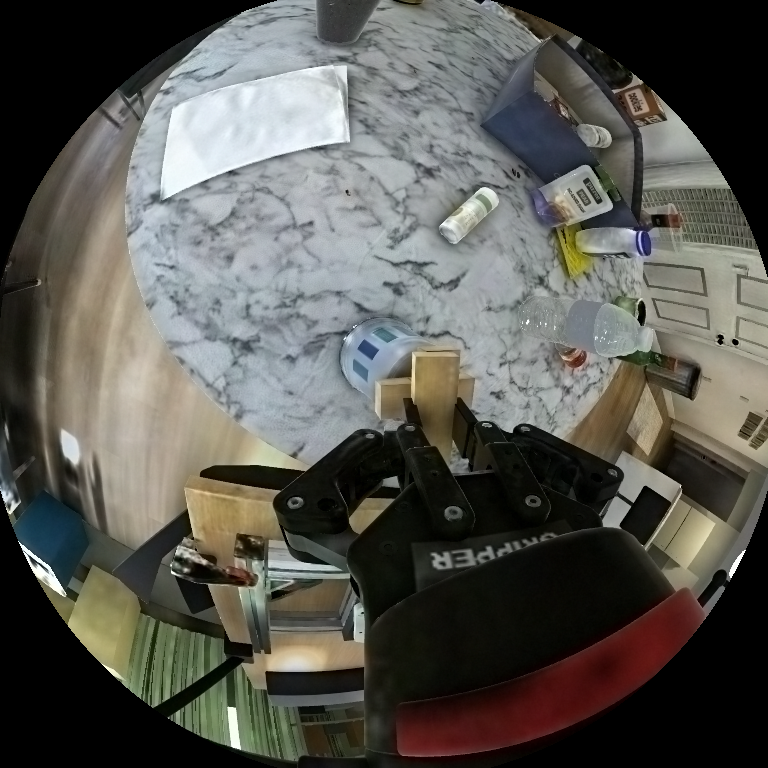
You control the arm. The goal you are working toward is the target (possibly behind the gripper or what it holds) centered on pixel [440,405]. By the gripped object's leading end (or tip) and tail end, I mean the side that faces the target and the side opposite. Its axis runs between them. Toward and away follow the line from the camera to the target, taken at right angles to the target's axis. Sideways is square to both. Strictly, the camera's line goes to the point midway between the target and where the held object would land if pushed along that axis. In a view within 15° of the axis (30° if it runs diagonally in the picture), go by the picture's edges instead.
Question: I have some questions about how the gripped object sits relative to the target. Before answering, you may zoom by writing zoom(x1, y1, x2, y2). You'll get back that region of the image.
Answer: zoom(300, 310, 530, 540)
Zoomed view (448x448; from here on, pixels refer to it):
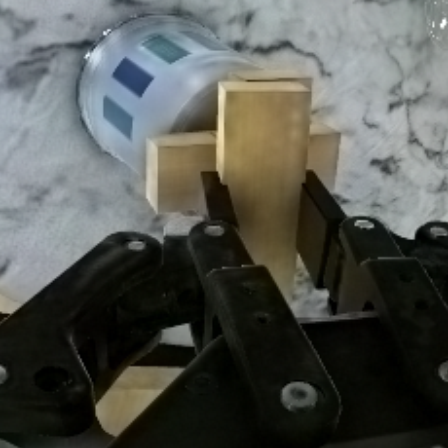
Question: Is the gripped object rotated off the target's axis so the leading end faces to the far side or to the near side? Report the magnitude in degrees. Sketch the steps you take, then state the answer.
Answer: Leading end at (253, 195)
10 mm back along its center line: (259, 207)
If it were straight, that would be at (267, 207)
The difference has a component of 5.4 px to the near side
At about 2.6 px/mm, that's 5.4 / 2.6 = 2.1 mm
Its tail end leans asin(2.1 / 10) = 12° that way, so its leading end points to the far side
Answer: Far side, 12°
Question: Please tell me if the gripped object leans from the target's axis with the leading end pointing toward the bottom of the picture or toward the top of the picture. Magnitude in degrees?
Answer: Up, 9°
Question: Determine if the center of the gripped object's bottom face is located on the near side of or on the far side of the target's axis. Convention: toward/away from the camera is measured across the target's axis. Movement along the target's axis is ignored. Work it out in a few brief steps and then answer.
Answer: Leading end at (253, 195), target at (273, 185)
Gap along the axis ≈ 6.9 mm
Pushed straight on, it lands at (244, 187)
Its miss has a component of 20.5 px to the near side
Scale that way ≈ 2.42 px/mm
Offset = 20.5 / 2.42 = 8.5 mm
Answer: Near side
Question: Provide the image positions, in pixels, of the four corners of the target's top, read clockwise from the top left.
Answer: (244, 78), (314, 76), (294, 272), (231, 284)
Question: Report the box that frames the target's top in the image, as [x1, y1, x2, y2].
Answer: [231, 76, 314, 284]
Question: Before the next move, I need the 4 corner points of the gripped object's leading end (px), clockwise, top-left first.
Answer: (218, 81), (298, 81), (280, 291), (210, 294)
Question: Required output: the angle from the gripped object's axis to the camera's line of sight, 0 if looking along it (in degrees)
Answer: 25°
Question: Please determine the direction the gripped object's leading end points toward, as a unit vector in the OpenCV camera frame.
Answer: [-0.03, -0.29, 0.96]
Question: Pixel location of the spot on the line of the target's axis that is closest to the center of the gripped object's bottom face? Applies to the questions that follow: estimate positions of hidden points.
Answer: (282, 192)
